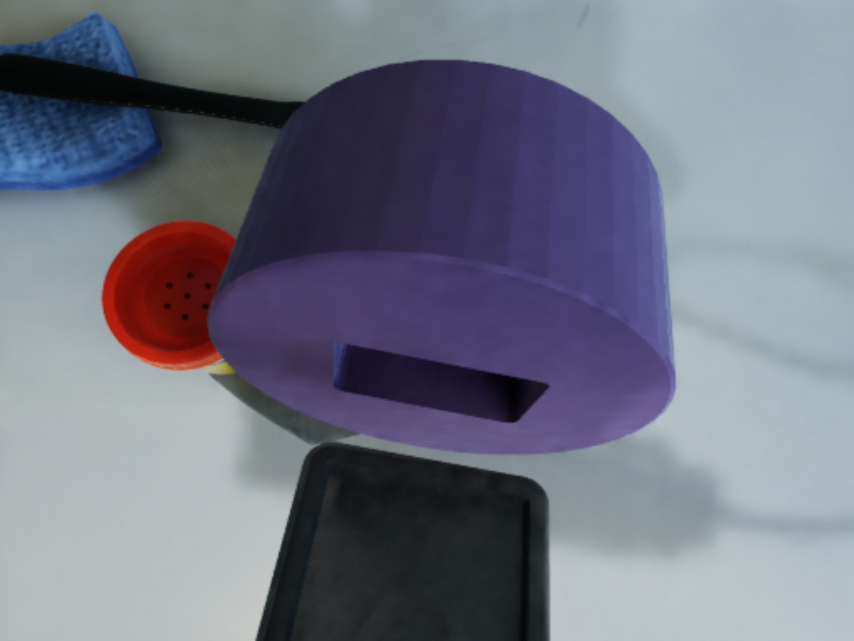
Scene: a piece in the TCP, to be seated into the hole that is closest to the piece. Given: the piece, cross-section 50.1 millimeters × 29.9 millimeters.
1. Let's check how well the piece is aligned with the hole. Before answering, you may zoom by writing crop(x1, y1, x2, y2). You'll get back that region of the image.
crop(260, 121, 780, 641)
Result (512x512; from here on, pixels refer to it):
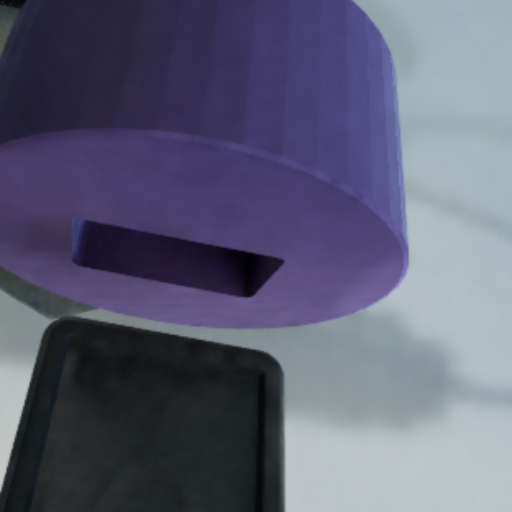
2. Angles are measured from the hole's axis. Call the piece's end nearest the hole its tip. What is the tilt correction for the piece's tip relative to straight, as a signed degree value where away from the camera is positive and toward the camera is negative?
-7.3°
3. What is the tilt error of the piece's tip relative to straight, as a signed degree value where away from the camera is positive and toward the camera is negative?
+7.3°
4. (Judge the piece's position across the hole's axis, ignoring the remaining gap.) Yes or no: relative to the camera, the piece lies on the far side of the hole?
No
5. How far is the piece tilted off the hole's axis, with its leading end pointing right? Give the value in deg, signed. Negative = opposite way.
-0.9
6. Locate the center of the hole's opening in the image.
(170, 262)
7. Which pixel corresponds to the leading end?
(158, 354)
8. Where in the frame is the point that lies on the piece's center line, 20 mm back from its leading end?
(145, 448)
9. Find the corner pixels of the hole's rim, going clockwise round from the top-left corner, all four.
(71, 217), (286, 259), (250, 299), (72, 264)
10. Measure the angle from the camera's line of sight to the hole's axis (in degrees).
68.0
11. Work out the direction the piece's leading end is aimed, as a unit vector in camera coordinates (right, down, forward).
[0.13, -0.80, 0.59]
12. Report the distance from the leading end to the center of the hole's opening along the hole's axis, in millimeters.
24.7
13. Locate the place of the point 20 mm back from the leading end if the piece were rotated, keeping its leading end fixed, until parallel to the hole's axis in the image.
(144, 450)
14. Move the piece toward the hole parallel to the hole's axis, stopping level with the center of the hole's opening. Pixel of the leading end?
(173, 255)
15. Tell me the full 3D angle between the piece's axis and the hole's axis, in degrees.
7.3
